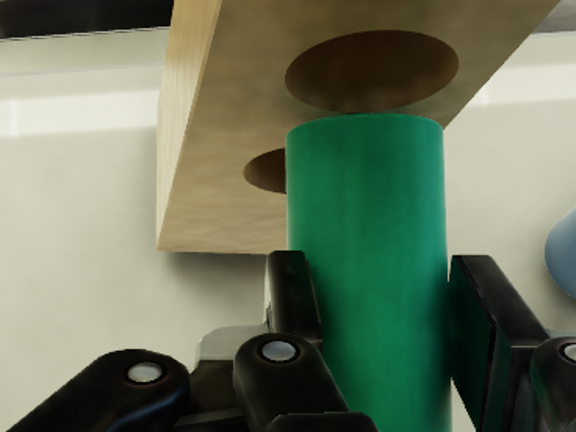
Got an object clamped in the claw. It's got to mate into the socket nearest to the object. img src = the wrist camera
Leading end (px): [363, 132]
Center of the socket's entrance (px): [370, 75]
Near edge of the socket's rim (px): [368, 31]
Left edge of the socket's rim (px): [285, 83]
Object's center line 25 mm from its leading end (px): [366, 262]
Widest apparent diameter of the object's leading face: 158 px
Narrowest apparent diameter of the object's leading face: 36 px
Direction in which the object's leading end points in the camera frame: [-0.01, -1.00, 0.09]
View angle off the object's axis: 77 degrees
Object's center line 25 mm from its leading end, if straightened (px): [370, 257]
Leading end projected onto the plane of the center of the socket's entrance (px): [361, 104]
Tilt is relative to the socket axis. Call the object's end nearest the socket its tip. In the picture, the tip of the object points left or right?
right
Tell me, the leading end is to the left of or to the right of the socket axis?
Left
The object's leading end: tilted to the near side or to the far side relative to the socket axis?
Near side
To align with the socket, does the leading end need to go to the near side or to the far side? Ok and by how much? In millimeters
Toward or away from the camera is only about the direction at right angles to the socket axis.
12 mm to the near side
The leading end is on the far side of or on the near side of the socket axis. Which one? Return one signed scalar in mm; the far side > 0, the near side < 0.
12
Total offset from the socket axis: 12 mm
